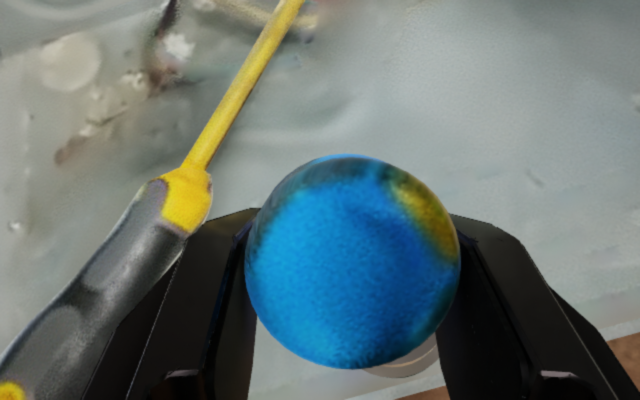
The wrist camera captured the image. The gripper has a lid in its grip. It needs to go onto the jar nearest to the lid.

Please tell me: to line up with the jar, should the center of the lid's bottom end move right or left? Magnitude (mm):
Right, 7 mm
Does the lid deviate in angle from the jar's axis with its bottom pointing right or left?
Left
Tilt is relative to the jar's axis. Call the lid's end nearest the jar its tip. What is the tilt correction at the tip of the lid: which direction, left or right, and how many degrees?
Right, 9.5°
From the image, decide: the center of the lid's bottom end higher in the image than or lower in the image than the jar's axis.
Higher
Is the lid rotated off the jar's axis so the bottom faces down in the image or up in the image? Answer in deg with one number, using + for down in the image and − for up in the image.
-27.9
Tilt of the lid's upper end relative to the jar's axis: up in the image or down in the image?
Down
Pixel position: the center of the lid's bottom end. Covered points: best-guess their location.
(345, 242)
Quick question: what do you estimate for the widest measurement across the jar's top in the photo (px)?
128 px
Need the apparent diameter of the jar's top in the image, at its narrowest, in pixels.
123 px
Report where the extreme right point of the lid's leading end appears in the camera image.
(434, 235)
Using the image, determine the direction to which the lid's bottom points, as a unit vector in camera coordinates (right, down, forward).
[-0.02, -0.13, 0.99]
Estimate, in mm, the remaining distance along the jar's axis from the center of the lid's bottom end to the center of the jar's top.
Can't tell exactly from nearly end-on: probably 13 to 25 mm. A look from the side would settle it.
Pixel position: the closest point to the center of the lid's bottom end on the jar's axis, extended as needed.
(383, 282)
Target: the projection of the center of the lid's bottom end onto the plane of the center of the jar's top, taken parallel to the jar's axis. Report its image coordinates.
(355, 265)
